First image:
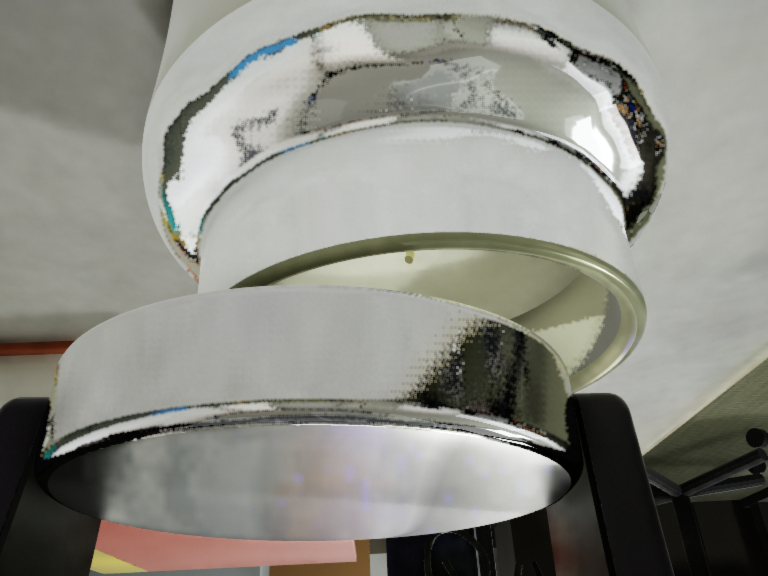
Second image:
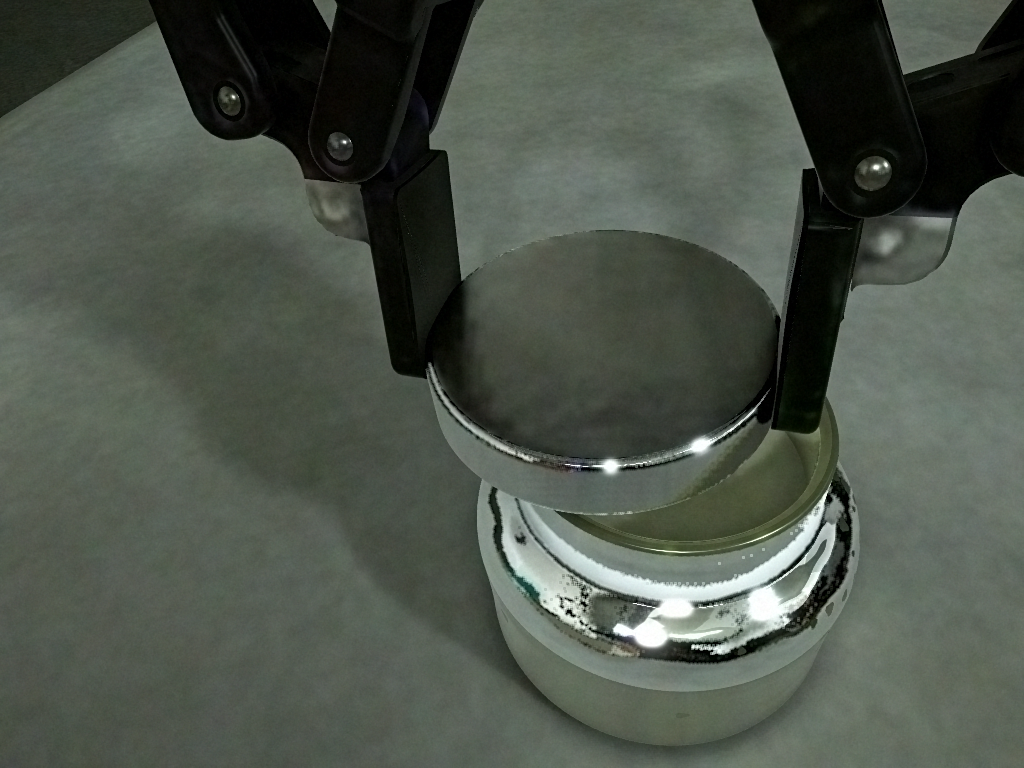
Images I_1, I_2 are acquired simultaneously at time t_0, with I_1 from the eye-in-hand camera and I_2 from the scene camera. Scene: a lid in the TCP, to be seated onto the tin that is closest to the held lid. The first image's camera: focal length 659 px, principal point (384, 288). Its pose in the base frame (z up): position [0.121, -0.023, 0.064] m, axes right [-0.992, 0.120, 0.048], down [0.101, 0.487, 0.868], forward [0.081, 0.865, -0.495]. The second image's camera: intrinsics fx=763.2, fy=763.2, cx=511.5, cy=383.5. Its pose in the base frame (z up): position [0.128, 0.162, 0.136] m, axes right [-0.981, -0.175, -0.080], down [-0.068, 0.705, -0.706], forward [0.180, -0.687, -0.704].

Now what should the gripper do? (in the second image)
Shift the lid 13.1 mm to the right and 3.4 mm nearer to the camera. Then push it straight on.
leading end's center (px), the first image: (320, 404)
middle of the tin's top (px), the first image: (418, 363)
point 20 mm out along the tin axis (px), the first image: (430, 512)
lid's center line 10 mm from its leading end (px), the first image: (318, 481)
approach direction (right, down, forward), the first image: [-0.05, -0.87, 0.50]
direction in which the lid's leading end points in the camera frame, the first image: [-0.02, -0.87, 0.49]
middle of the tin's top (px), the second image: (669, 414)
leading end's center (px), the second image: (601, 377)
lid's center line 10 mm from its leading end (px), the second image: (600, 337)
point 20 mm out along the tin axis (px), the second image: (677, 335)
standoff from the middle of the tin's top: 5.8 mm
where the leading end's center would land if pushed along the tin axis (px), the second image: (601, 398)
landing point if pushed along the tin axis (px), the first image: (320, 363)

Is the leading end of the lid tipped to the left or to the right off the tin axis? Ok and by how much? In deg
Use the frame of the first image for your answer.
right, 1 deg

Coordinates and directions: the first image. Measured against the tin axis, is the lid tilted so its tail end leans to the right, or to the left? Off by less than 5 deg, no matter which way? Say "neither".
neither
